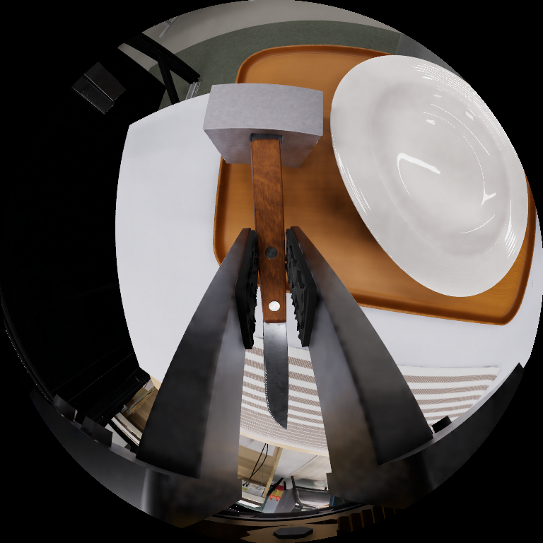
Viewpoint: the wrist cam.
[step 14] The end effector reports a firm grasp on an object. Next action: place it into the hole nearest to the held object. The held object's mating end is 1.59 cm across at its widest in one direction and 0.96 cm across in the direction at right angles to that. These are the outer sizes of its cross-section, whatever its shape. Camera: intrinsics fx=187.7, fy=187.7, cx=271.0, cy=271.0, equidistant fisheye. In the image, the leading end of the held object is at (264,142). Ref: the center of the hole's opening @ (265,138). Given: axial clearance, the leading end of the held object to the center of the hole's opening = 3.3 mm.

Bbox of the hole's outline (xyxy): [249, 133, 283, 143]
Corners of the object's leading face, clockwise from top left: (249,139), (279,137), (278,145), (251,147)
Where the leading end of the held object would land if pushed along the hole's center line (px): (265,137)
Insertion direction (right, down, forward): [0.07, -0.96, -0.27]
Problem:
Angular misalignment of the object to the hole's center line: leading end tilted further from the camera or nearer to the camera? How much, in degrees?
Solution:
Further, 6.6°
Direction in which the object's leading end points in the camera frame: [-0.05, -0.98, -0.17]
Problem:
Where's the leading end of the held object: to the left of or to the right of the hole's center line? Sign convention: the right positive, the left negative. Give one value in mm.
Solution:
-0.4
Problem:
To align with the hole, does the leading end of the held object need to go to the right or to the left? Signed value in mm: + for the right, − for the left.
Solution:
0.4
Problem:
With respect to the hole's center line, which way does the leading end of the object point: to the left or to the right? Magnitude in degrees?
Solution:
Left, 6.8°
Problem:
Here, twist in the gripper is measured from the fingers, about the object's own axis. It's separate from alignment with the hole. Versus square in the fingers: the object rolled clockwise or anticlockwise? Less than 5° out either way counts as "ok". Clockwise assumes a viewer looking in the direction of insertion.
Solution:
ok
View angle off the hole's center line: 65.3°
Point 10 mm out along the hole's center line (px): (264,154)
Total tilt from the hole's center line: 9.5°
